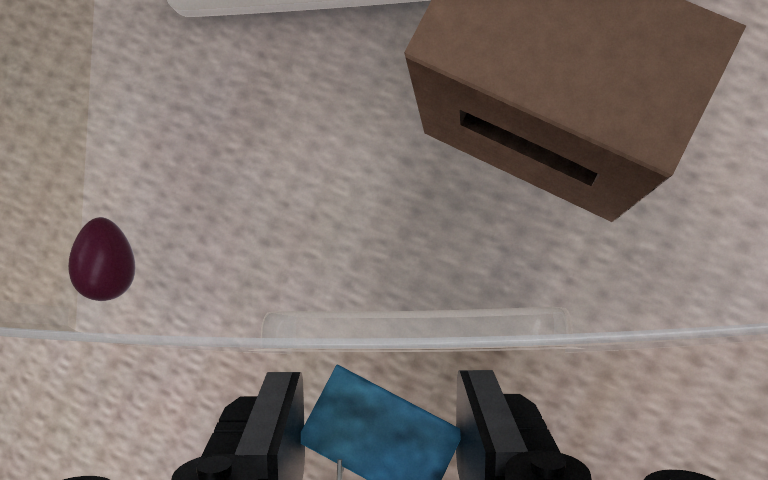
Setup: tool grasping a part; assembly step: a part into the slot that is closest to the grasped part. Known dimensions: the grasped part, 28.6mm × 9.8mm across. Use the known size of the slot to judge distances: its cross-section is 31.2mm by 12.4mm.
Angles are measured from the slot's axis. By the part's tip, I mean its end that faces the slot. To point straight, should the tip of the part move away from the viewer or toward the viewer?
toward
